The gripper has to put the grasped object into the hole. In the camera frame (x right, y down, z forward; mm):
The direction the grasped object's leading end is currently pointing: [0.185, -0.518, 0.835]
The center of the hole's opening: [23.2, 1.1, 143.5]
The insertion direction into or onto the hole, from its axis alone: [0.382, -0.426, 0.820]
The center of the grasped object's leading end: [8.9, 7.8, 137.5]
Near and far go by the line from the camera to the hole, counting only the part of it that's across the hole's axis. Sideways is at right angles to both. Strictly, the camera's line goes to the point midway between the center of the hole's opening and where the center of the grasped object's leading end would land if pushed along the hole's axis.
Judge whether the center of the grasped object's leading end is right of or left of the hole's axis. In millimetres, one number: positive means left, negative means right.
7.7
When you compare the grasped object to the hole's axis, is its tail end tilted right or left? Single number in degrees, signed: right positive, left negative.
12
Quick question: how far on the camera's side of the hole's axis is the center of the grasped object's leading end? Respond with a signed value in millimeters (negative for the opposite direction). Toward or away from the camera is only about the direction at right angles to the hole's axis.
-7.1
